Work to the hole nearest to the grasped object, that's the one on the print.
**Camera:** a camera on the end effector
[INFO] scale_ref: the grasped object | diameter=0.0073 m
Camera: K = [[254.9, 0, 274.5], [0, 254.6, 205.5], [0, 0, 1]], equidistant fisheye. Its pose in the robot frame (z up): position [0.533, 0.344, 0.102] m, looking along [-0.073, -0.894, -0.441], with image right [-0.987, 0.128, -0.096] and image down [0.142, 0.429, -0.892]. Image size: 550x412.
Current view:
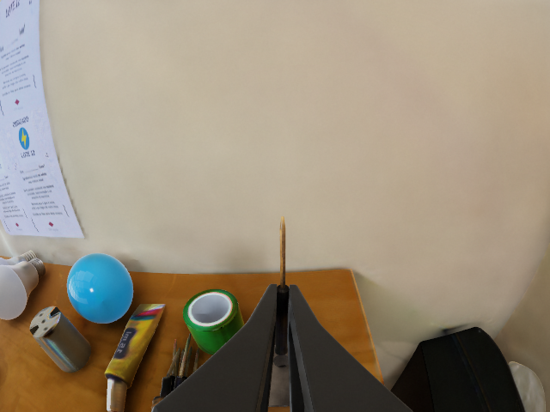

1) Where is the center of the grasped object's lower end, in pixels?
(281, 350)
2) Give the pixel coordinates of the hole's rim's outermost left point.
(273, 362)
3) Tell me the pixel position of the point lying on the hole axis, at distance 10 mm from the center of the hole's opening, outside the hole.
(279, 352)
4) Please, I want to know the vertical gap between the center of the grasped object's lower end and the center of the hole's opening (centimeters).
0.70 cm
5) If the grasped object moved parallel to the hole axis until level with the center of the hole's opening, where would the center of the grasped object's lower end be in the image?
(282, 357)
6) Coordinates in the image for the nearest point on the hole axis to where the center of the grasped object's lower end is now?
(280, 354)
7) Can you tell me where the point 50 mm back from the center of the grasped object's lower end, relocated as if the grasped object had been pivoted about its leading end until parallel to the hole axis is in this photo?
(271, 287)
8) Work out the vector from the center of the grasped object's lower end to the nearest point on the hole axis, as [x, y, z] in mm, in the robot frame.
[0.8, 2.5, 0.0]
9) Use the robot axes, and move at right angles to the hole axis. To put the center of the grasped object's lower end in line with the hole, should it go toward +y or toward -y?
+y
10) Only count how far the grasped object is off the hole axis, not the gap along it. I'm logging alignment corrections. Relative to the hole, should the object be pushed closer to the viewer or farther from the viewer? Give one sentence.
It should be pushed closer to the viewer.
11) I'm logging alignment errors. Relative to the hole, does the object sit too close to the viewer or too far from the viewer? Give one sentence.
It sits too far from the viewer.
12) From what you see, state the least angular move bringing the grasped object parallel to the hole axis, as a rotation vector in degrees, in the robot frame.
[-4, 6, 0]
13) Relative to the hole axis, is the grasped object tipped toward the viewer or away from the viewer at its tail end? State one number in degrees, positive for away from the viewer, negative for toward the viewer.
3.8
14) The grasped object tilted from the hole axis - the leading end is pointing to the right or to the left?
Left
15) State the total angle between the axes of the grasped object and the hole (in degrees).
6.9°
